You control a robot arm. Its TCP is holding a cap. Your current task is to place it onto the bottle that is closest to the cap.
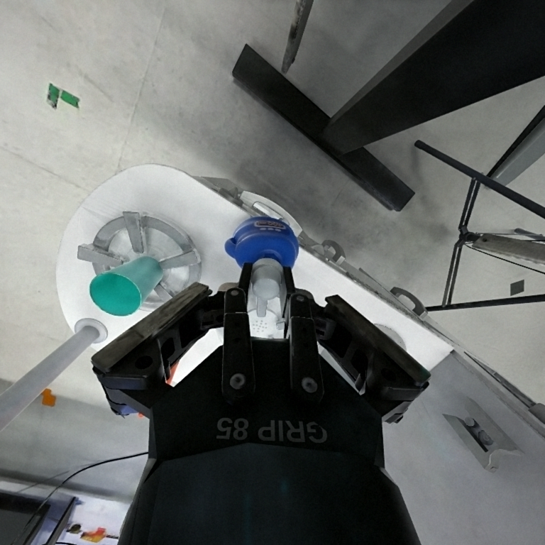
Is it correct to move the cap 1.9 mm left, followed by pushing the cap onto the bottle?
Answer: Not yet. That move goes the wrong way. Swing the cap's rear end 5° right and 9° towards the camera, pivoting on its leading end. Shift the cap 1.9 mm right. Then slide it straight on.
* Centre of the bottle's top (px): x=269, y=267
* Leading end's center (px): x=267, y=271
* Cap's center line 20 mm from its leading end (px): x=266, y=286
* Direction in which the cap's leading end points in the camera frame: [0.02, -0.53, 0.85]
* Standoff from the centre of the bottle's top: 9.1 mm
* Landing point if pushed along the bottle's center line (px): x=266, y=267
